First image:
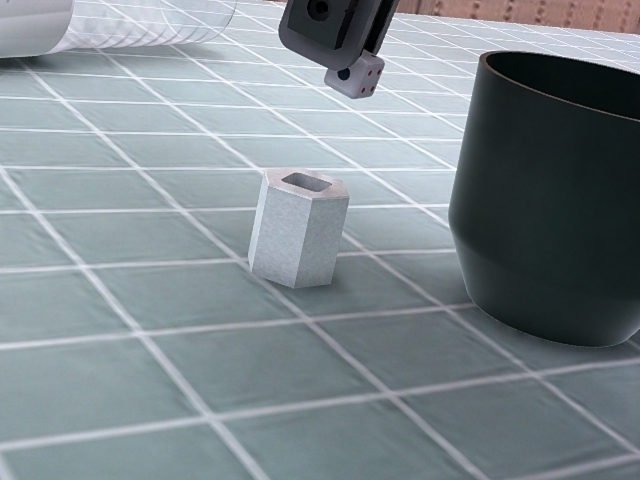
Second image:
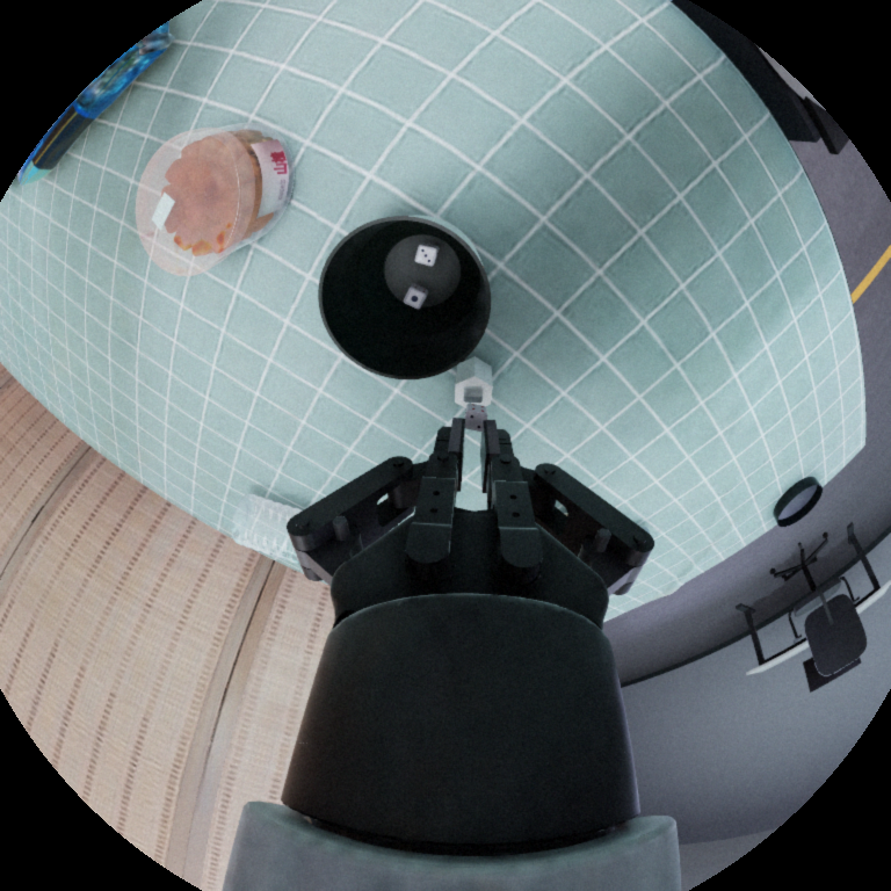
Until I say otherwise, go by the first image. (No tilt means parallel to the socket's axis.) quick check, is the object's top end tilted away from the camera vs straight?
no

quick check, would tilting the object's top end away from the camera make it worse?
no

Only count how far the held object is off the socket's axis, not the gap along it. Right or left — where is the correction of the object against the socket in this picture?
Left

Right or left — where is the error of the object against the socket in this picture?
Right

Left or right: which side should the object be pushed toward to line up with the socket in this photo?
left

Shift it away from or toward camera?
Away

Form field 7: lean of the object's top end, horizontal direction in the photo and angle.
Right, 9°

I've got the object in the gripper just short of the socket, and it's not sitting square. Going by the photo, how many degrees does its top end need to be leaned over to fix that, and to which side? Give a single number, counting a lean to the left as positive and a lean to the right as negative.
9°
